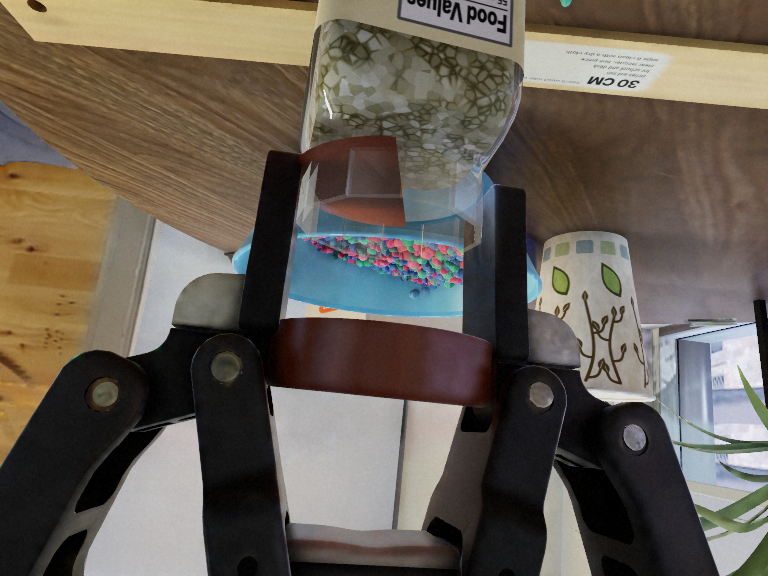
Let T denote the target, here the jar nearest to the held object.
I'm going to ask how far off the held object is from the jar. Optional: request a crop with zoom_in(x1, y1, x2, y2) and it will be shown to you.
zoom_in(250, 140, 580, 470)
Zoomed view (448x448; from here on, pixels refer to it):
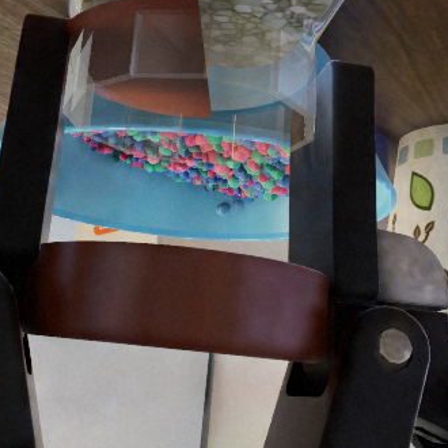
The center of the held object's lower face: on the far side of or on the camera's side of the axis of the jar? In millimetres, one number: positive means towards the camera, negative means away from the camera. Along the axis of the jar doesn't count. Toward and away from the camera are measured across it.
-3.4
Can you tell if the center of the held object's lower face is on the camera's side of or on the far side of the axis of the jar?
Far side
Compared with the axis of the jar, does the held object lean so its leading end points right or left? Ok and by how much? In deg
Right, 1°
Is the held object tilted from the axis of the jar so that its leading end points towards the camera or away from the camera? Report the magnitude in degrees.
Towards, 2°
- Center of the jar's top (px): [189, 125]
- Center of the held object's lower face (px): [178, 266]
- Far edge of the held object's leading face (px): [176, 280]
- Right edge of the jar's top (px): [315, 136]
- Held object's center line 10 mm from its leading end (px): [171, 333]
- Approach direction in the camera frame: [0.08, -0.97, 0.24]
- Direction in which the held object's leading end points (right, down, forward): [0.09, -0.97, 0.21]
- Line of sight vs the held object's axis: 83°
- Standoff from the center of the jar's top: 21.3 mm
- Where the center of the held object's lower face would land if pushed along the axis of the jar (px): [189, 133]
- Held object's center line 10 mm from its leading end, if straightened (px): [172, 333]
